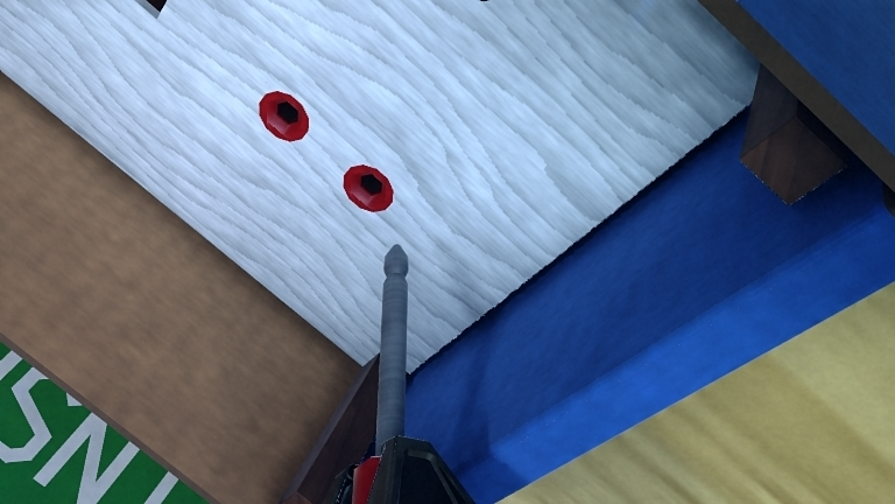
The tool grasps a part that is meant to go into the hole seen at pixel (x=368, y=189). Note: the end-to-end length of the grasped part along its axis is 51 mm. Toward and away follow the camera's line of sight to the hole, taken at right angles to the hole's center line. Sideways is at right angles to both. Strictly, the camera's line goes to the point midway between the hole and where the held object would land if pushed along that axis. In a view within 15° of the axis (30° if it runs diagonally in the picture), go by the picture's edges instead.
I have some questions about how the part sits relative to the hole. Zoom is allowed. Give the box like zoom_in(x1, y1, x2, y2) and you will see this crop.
zoom_in(230, 80, 550, 400)
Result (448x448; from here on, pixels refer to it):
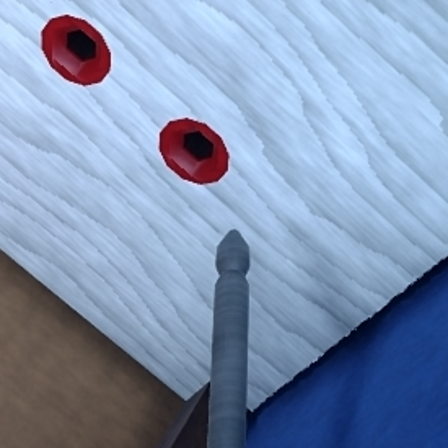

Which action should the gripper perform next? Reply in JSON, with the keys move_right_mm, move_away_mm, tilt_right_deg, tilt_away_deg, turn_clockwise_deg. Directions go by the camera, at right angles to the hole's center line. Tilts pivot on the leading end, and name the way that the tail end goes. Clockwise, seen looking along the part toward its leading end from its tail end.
{"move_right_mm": -9.9, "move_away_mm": 9.1, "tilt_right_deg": -24, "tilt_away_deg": -1, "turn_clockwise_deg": 0}

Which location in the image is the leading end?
(233,233)

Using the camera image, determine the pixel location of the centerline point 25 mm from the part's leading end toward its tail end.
(227,414)

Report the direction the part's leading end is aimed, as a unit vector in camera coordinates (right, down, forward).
[-0.01, -0.77, 0.64]

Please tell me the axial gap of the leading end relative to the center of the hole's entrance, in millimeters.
17.9 mm

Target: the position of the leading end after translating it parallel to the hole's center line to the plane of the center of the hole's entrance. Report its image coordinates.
(287,153)

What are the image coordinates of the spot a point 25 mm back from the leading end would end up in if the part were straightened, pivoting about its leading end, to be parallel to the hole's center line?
(142,370)
